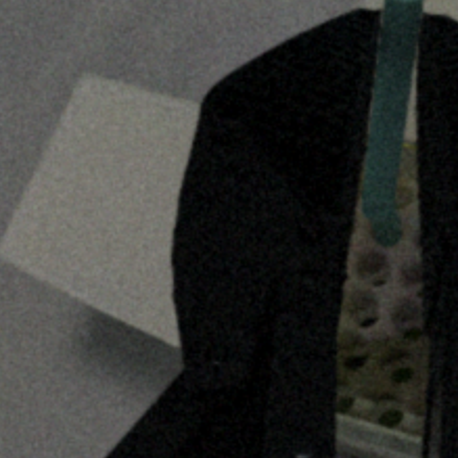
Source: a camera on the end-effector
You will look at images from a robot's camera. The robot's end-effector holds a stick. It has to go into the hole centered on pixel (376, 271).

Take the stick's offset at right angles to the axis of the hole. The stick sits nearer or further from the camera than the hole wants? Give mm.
Further, 6 mm.
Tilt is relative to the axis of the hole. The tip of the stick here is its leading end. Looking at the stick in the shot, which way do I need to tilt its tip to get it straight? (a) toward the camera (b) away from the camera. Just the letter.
b
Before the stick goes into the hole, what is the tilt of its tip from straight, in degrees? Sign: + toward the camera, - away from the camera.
+13°
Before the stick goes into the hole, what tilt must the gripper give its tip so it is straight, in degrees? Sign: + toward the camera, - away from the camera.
-13°
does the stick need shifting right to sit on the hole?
no
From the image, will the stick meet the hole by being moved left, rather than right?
Yes
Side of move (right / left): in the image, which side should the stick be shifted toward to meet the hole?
Left
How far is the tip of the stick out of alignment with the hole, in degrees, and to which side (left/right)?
14 degrees, left
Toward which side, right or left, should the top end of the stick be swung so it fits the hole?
left
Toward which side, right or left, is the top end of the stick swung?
right
